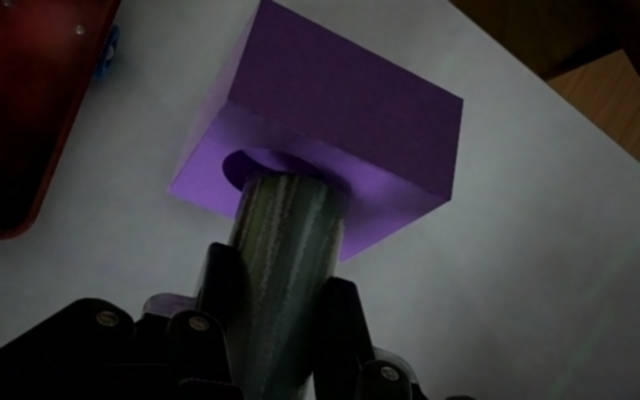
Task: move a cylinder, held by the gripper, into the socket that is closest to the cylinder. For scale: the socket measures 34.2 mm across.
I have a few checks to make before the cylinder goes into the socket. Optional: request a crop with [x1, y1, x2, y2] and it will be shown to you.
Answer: [120, 30, 490, 400]
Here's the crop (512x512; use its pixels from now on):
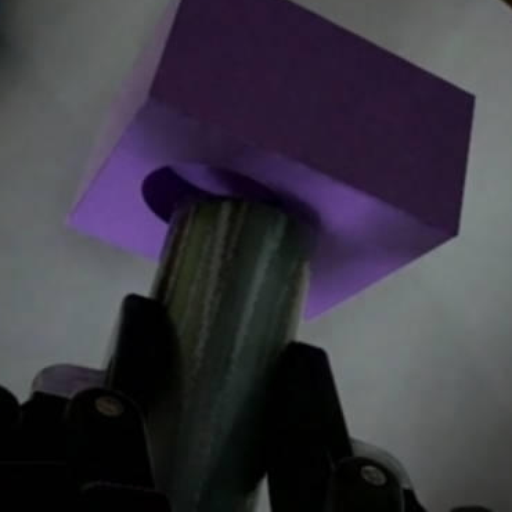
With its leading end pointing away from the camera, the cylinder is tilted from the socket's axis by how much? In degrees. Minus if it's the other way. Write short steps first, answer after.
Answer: If it were straight, the cylinder would be seen about 62° from end-on
It's seen about 70° from end-on
Its back end leans 70 - 62 = 8° further from the camera, so its leading end points nearer to the camera
Answer: -8
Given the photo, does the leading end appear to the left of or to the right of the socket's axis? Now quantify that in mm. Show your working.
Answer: Leading end at [246, 225], socket at [216, 208]
Gap along the axis ≈ 2.7 mm
Pushed straight in, it lands at [249, 215]
Its miss has a component of 33.0 px to the right
Scale that way ≈ 4.55 px/mm
Offset = 33.0 / 4.55 = 7.3 mm
Answer: right, 7.3 mm
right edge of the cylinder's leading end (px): [318, 244]
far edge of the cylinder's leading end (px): [239, 248]
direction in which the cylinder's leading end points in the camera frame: [0.23, -0.91, 0.34]
